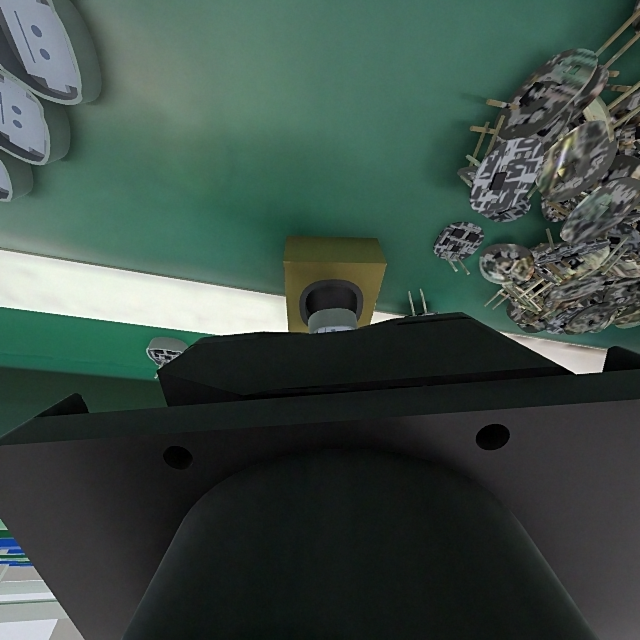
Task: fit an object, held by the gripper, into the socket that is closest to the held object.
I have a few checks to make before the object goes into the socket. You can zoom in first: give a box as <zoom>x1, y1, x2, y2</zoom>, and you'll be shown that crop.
<zoom>290, 260, 390, 360</zoom>
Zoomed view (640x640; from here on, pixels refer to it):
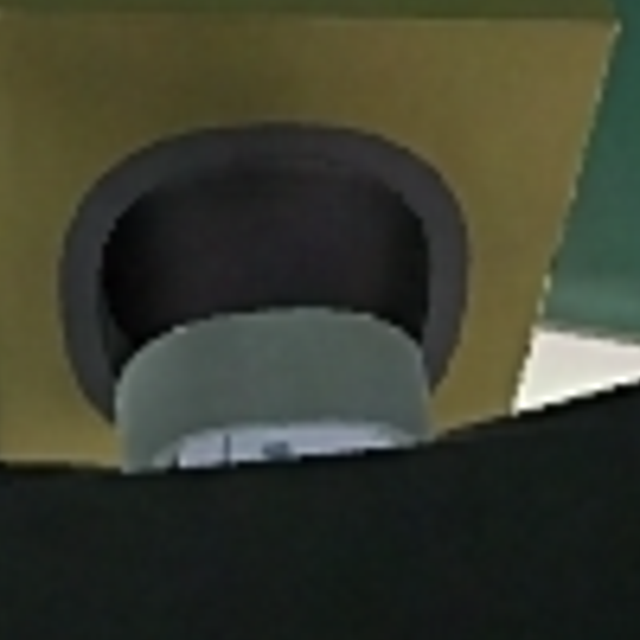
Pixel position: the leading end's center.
x=268, y=392
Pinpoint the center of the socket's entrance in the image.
x=263, y=308
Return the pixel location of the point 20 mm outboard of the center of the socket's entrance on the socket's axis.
x=278, y=483
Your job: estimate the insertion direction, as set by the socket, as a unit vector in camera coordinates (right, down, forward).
[-0.03, -0.72, 0.69]
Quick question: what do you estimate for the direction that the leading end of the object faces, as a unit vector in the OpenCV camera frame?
[-0.06, -0.89, 0.45]
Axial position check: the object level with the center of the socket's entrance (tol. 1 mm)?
no
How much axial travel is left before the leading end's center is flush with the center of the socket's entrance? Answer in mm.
9.7 mm
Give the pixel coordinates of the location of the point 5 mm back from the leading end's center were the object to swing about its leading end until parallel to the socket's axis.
x=272, y=437
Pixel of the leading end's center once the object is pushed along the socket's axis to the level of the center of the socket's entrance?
x=262, y=312
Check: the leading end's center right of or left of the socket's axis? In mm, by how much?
left, 0.2 mm
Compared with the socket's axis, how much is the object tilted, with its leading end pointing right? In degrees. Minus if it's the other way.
0
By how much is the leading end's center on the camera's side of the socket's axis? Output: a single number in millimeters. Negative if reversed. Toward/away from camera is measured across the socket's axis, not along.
-0.4
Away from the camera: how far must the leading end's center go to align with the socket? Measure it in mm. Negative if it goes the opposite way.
-0.4
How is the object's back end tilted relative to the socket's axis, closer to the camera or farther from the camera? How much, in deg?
farther, 17 degrees
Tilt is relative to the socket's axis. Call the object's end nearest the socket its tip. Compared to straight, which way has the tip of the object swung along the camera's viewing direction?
Toward the camera
